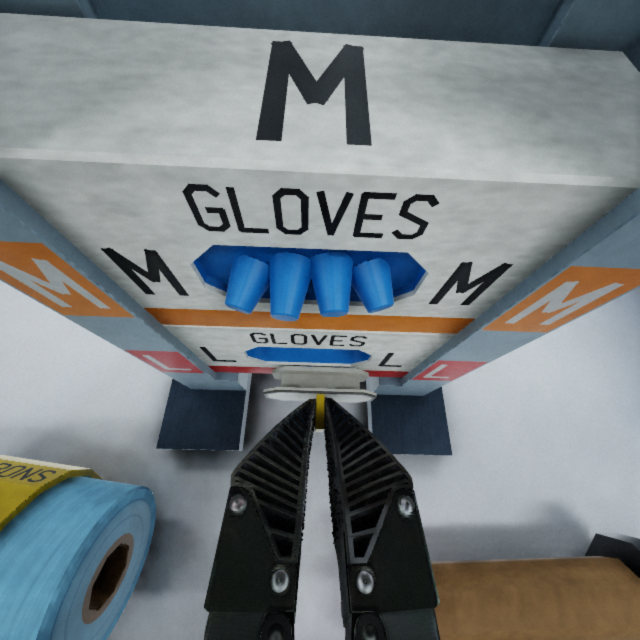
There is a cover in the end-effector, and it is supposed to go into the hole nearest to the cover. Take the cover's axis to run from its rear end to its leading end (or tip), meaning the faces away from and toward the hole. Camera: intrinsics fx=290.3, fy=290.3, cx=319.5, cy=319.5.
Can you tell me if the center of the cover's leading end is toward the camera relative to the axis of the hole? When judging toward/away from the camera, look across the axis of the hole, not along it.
No
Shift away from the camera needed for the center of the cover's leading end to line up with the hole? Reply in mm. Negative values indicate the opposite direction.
-23.0
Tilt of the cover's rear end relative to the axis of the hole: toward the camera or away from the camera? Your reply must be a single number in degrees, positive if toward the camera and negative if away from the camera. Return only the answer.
0
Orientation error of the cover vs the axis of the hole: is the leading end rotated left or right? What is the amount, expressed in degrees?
0°
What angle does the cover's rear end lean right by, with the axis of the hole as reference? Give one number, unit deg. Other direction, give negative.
0
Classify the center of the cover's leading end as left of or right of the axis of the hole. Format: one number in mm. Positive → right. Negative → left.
6.2
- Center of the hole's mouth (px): (308, 357)
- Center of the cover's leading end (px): (320, 373)
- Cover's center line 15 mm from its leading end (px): (319, 401)
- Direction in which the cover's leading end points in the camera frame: [0.02, -0.91, 0.42]
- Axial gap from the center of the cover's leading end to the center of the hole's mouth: 1.3 mm
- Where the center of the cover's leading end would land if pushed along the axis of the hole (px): (320, 370)
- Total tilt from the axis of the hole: 0°
